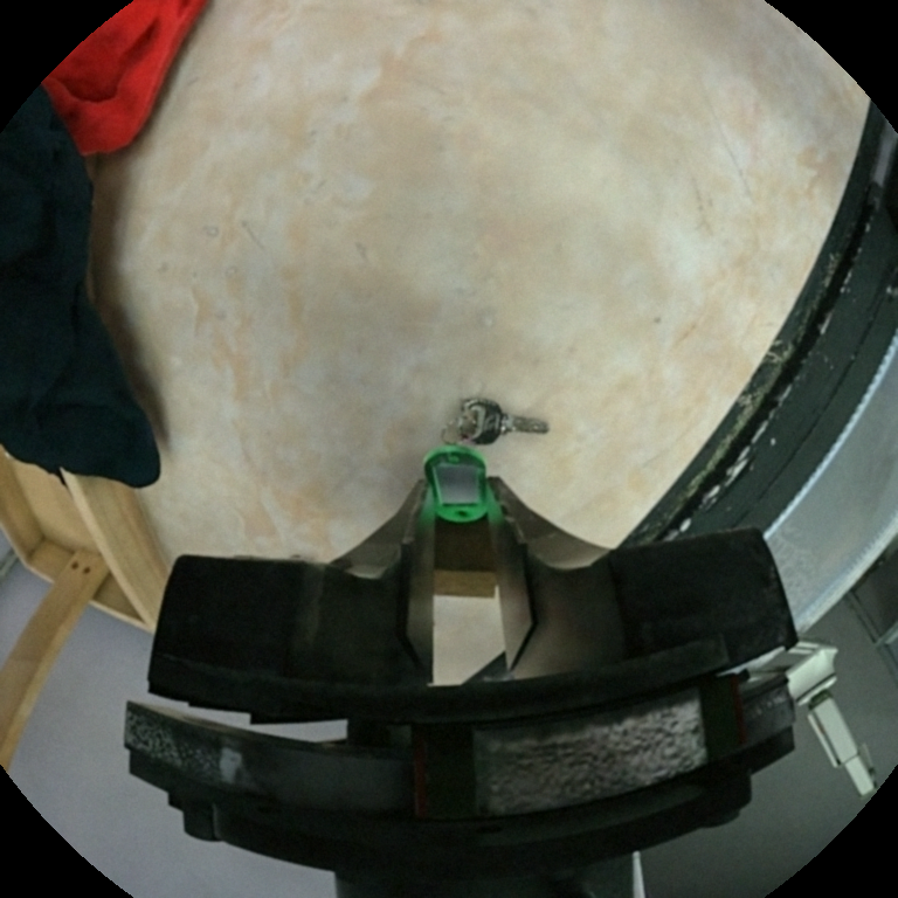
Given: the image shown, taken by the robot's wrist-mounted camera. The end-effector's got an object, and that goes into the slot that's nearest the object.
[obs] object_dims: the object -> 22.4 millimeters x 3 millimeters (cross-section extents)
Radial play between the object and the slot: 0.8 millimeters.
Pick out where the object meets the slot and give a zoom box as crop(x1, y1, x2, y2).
crop(380, 410, 540, 570)
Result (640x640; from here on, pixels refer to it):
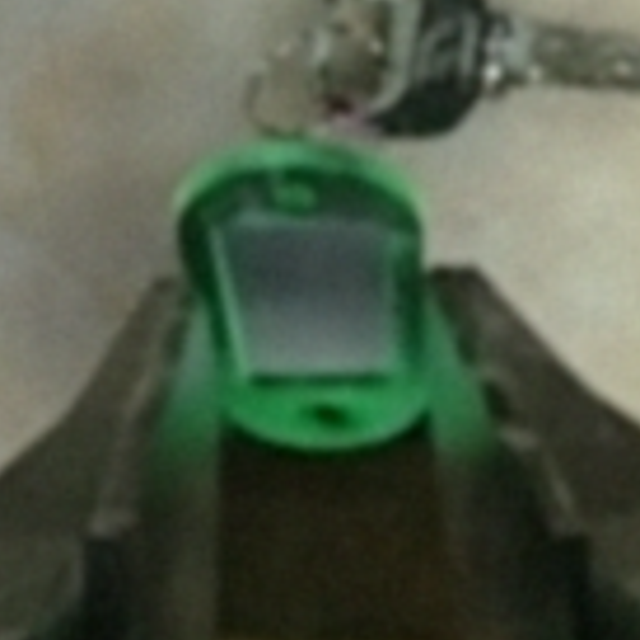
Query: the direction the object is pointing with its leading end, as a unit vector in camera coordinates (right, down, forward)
[0.10, 0.63, 0.77]
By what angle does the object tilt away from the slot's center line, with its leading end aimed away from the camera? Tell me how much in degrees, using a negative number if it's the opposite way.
1
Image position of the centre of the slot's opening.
(327, 420)
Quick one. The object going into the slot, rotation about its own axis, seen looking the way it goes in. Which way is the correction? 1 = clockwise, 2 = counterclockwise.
1
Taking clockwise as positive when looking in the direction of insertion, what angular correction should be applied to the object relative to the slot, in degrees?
2°
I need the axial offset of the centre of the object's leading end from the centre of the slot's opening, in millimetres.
12
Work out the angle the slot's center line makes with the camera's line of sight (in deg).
30
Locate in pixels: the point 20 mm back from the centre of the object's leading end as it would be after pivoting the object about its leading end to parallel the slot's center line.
(321, 337)
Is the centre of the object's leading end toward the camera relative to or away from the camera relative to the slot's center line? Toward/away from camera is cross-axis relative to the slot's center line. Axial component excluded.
Toward
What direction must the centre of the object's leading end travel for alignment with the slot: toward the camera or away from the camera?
Away
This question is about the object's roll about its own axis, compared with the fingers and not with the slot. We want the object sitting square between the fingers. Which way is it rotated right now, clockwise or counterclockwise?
Right now it's rotated clockwise, by 5°.
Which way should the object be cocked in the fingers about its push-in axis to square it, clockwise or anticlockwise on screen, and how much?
anticlockwise, 5°
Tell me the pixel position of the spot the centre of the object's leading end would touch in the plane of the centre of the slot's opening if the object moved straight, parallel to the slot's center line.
(332, 486)
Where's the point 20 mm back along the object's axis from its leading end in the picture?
(315, 340)
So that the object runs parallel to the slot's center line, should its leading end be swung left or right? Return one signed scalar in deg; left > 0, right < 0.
2
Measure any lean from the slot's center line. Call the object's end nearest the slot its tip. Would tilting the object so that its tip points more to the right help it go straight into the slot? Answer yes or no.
no
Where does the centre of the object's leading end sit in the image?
(329, 437)
